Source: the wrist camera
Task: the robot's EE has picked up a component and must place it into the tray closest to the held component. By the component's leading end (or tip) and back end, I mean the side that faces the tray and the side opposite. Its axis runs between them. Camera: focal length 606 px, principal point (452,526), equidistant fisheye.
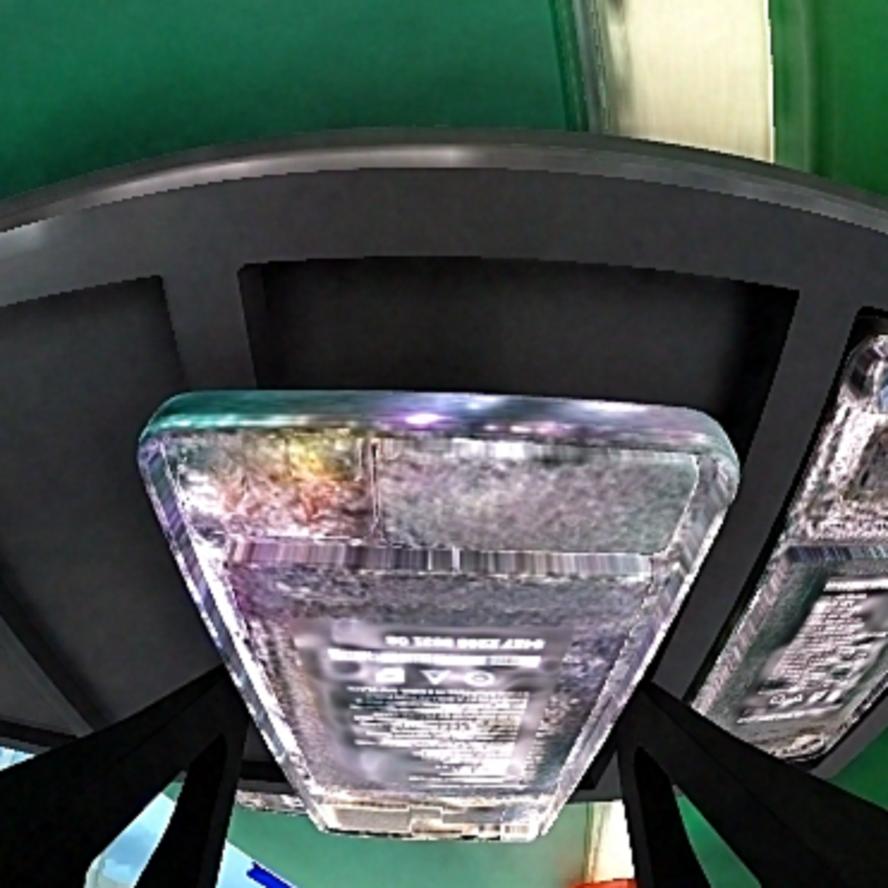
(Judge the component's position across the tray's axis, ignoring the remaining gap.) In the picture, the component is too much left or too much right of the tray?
Too much left

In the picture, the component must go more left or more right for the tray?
More right

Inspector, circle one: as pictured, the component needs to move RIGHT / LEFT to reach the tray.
Right

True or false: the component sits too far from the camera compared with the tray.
True

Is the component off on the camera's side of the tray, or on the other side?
the other side

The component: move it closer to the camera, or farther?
Closer

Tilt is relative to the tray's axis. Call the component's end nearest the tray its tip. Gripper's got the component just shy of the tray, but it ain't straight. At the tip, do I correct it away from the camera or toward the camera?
Away

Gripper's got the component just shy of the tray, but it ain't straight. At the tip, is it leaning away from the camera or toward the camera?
Toward
